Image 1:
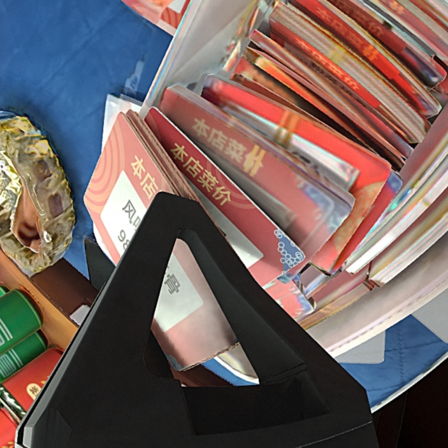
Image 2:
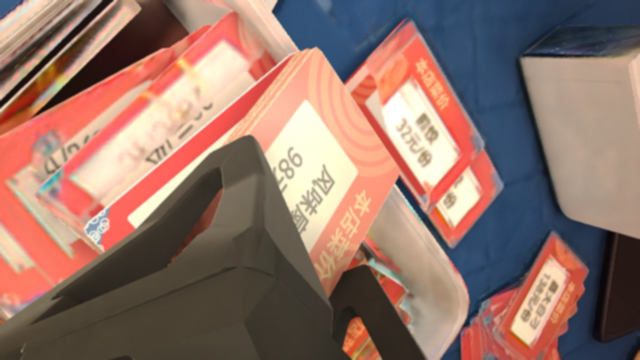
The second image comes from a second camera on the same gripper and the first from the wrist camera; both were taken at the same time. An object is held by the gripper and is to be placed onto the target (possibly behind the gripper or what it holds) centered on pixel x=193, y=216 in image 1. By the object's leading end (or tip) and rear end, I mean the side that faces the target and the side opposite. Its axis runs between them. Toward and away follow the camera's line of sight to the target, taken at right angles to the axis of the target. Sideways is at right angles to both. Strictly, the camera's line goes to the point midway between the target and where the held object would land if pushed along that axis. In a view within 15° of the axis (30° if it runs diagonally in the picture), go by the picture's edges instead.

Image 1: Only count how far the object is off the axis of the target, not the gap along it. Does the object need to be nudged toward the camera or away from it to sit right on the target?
Away from it

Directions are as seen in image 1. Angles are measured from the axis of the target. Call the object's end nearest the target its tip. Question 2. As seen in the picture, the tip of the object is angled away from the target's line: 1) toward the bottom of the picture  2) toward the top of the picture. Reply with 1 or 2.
1

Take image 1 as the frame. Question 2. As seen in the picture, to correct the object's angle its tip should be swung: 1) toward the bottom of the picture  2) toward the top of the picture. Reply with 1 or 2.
2

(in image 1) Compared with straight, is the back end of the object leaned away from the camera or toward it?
Away from the camera

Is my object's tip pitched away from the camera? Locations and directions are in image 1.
No.

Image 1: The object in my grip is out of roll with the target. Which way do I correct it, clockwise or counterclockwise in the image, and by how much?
Clockwise, by 3°.

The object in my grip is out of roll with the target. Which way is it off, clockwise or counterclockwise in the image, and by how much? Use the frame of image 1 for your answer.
Counterclockwise, by 3°.

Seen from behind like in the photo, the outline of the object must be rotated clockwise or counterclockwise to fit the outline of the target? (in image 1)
clockwise
